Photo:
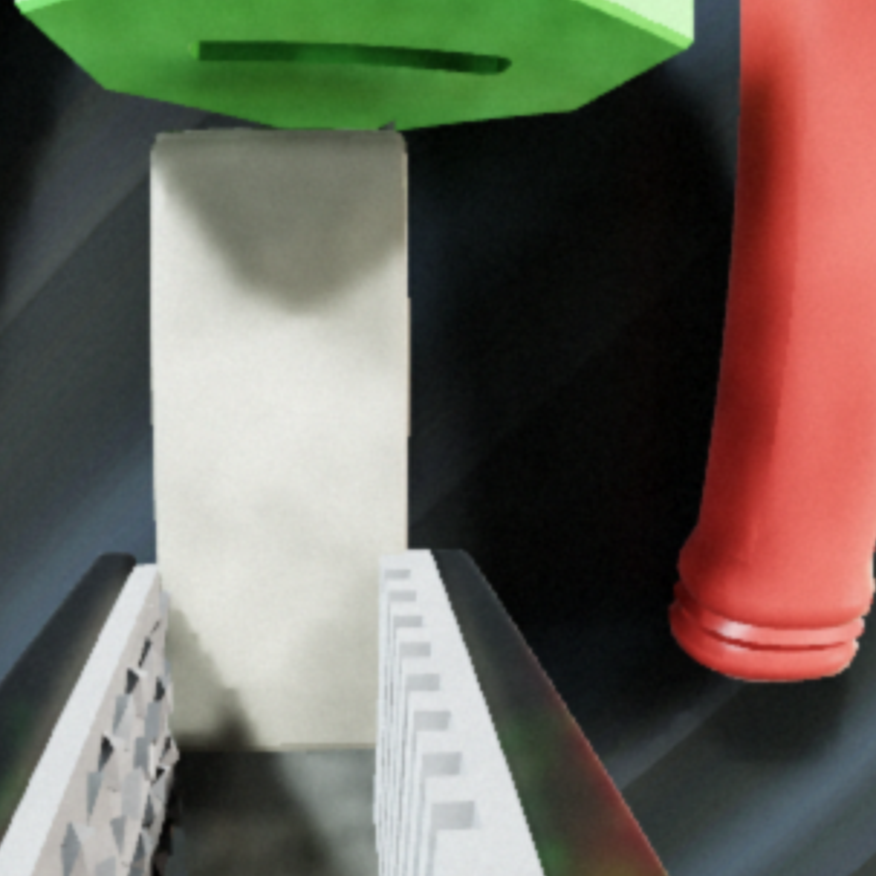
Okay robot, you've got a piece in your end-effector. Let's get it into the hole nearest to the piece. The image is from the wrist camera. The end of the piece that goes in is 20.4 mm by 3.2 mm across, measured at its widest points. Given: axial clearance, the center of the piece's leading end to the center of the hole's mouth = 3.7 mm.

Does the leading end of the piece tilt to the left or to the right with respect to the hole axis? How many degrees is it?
1 deg left

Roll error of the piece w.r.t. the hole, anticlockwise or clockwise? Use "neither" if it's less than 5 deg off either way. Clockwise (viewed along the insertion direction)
neither

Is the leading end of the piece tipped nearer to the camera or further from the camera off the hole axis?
Further

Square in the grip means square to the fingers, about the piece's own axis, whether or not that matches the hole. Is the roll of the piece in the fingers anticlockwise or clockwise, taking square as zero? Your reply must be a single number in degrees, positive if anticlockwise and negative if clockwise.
-2

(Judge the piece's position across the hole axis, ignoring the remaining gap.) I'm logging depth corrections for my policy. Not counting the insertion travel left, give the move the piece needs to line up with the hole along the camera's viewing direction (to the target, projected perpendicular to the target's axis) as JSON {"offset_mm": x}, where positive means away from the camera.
{"offset_mm": -6.1}

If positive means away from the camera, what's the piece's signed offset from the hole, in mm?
+6.1 mm
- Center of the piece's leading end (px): [283, 116]
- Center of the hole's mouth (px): [350, 54]
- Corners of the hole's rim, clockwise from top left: [184, 41], [517, 58], [499, 76], [194, 61]
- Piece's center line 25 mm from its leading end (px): [277, 431]
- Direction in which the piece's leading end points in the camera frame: [0.02, -0.98, -0.19]
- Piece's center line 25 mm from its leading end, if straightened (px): [274, 426]
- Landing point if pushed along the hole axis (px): [285, 71]
